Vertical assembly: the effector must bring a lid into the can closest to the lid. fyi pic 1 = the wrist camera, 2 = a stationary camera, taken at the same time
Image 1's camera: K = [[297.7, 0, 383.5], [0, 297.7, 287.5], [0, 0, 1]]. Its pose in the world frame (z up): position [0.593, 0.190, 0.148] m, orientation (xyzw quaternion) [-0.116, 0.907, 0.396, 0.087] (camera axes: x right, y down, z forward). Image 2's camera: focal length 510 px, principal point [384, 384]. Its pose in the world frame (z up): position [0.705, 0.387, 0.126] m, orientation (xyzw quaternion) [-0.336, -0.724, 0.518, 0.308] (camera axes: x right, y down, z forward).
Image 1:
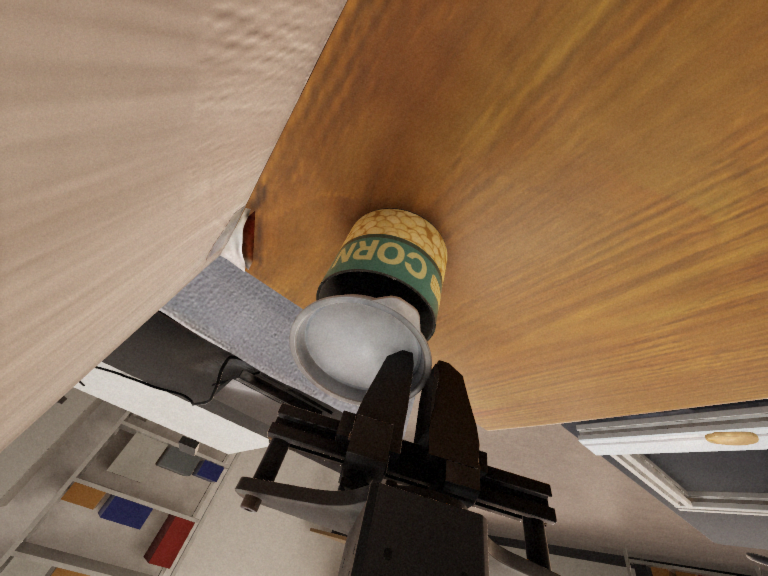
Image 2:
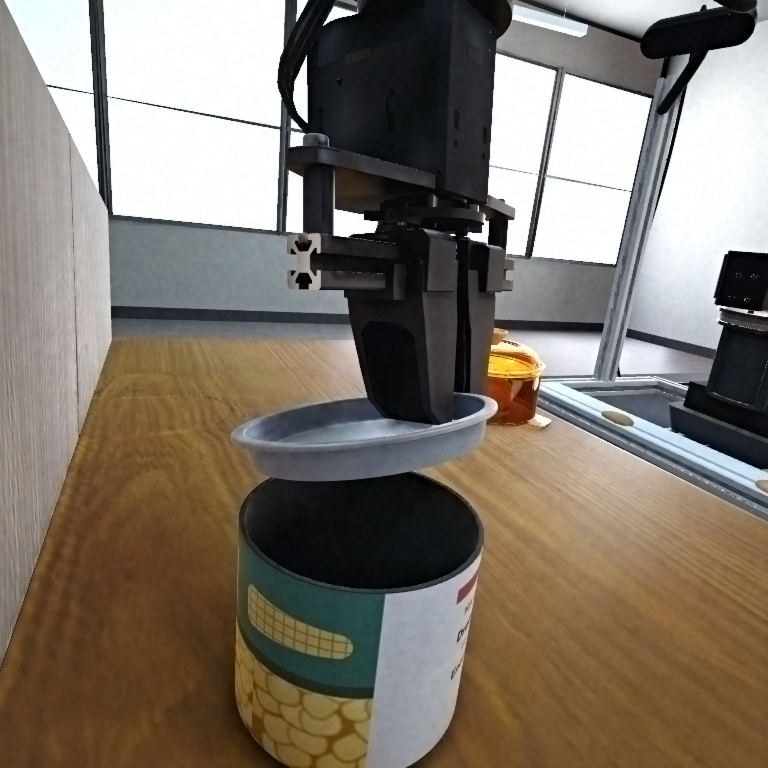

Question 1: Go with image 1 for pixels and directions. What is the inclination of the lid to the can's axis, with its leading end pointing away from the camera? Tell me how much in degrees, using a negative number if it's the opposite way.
15
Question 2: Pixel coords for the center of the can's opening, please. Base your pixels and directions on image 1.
[374, 315]
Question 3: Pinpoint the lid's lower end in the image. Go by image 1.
[362, 346]
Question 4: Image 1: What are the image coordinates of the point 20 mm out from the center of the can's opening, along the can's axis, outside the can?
[362, 347]
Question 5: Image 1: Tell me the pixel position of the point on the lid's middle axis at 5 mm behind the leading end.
[359, 353]
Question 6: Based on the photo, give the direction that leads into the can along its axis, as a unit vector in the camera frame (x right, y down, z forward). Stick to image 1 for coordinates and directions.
[0.25, -0.70, 0.67]
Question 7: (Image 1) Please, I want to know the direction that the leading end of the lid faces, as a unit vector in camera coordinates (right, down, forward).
[0.19, -0.50, 0.84]
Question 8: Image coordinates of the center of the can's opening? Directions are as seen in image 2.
[363, 512]
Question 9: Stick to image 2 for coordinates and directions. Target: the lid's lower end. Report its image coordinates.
[368, 445]
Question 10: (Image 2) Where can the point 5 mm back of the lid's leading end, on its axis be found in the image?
[366, 426]
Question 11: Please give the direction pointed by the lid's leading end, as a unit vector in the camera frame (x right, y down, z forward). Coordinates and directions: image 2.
[0.11, 0.99, 0.11]
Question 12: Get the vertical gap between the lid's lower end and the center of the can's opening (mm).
19.6
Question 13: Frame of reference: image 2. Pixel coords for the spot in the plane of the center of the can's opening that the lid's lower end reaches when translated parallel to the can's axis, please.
[362, 512]
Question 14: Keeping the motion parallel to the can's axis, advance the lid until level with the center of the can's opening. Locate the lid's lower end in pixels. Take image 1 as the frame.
[373, 315]
